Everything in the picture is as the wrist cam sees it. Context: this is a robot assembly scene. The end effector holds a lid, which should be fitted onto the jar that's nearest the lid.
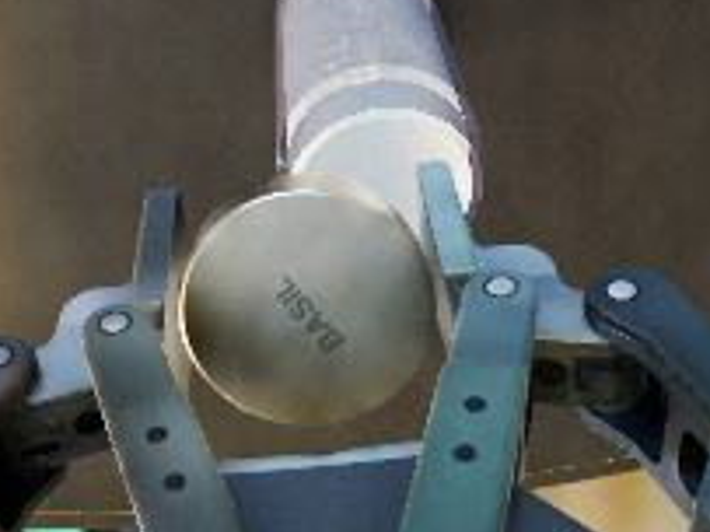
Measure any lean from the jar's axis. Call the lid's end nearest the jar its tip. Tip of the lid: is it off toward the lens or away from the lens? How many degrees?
Away from the lens, 20°

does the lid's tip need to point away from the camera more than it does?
no

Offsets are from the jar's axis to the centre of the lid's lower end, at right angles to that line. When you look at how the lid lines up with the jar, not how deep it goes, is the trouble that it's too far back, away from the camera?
Yes

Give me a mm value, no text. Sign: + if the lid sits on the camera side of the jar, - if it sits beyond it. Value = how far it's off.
-3
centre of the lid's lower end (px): [306, 288]
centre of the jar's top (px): [380, 160]
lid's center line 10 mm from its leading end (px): [306, 306]
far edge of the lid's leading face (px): [321, 395]
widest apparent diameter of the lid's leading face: 243 px
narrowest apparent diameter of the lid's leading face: 223 px
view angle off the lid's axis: 19°
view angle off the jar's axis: 33°
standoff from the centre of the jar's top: 0.036 m
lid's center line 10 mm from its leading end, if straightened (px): [308, 323]
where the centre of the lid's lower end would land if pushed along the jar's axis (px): [300, 181]
